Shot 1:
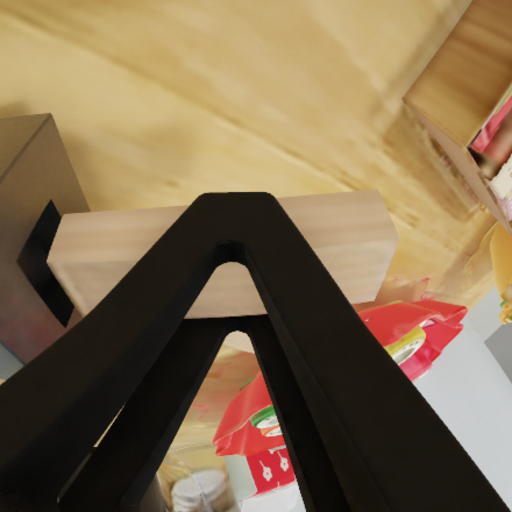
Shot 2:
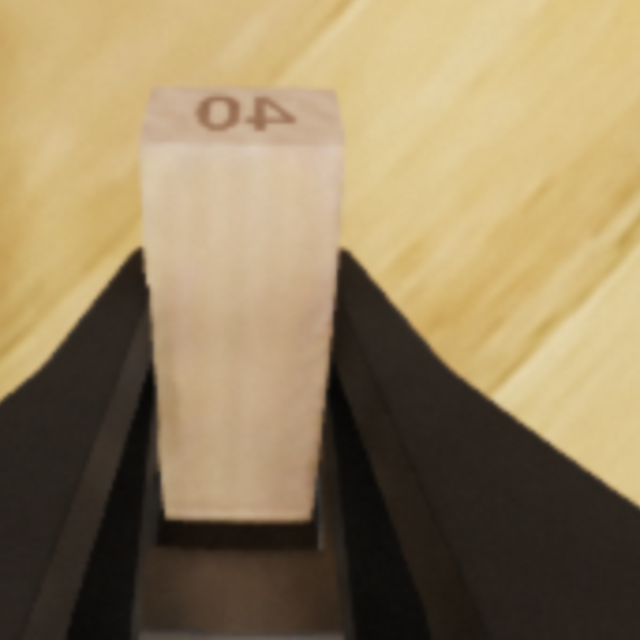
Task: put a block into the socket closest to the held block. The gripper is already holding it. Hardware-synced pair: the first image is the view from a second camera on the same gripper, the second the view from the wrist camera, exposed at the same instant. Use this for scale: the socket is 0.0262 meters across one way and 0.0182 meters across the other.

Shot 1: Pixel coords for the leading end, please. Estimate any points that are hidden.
(72,268)
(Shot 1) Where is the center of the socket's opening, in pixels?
(57,267)
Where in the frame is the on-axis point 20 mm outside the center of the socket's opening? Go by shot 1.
(140,273)
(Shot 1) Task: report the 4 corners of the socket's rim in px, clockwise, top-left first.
(51,197), (88,270), (65,330), (15,261)
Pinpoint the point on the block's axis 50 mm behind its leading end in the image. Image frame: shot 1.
(304,255)
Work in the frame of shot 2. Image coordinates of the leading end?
(238,488)
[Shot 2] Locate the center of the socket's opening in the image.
(237,500)
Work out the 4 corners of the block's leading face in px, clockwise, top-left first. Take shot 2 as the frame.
(171,454), (307,456), (311,522), (164,520)
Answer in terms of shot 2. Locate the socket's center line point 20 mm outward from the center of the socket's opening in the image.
(237,432)
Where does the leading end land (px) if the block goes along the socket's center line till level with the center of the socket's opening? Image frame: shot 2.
(238,500)
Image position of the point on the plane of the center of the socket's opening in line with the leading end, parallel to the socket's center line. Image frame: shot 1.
(57,267)
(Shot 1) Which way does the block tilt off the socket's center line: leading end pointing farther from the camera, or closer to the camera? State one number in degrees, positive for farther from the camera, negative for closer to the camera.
-4
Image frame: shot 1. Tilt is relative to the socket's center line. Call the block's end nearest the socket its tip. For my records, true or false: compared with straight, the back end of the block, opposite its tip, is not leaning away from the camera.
False
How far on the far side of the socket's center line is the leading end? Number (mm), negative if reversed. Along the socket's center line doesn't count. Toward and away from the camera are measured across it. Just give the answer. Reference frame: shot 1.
0
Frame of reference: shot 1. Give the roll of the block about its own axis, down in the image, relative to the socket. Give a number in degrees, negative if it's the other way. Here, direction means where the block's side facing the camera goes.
0
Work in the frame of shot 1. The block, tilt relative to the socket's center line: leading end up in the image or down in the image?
Down
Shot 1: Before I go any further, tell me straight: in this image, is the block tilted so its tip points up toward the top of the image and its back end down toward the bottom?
No
